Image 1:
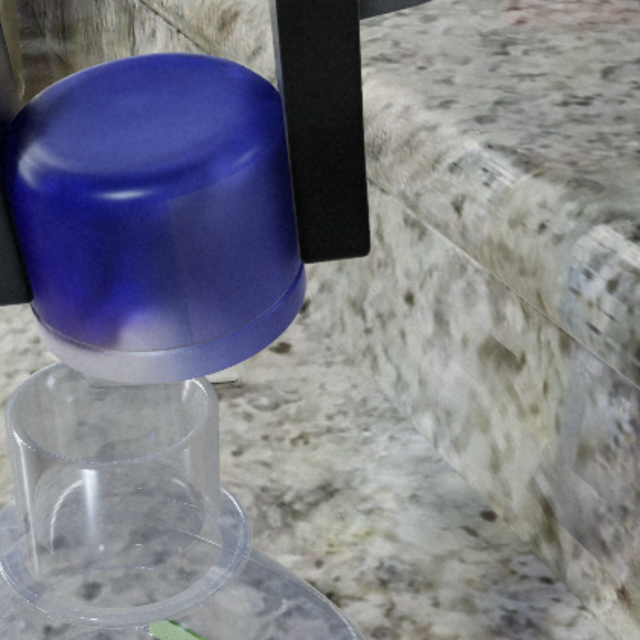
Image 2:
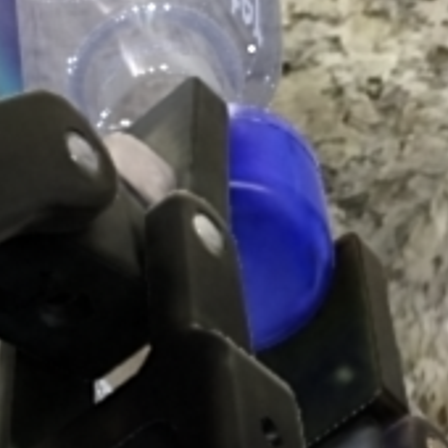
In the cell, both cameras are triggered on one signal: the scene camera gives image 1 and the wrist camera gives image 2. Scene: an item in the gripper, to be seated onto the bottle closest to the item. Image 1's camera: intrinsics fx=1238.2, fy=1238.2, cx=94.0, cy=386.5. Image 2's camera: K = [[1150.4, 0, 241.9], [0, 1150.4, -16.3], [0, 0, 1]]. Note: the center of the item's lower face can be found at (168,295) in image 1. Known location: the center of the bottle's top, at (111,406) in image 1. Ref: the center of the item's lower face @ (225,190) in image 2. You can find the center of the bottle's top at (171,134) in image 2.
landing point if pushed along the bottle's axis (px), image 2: (209,152)
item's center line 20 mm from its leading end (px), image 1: (141,140)

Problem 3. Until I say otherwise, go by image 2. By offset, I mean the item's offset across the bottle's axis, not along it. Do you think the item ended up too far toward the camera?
No

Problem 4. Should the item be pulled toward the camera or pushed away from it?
pulled
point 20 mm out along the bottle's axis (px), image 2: (191,193)
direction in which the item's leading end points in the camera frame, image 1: [0.18, 0.74, 0.64]
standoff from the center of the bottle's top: 13 mm
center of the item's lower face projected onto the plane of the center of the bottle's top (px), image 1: (172,393)
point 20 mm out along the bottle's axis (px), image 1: (99,253)

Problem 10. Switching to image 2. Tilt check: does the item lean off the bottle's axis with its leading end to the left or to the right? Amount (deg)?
right, 10°

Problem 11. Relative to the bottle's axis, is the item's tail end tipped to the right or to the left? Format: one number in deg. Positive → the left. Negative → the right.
10

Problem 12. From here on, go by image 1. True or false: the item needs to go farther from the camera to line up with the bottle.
False

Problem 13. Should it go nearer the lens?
Yes
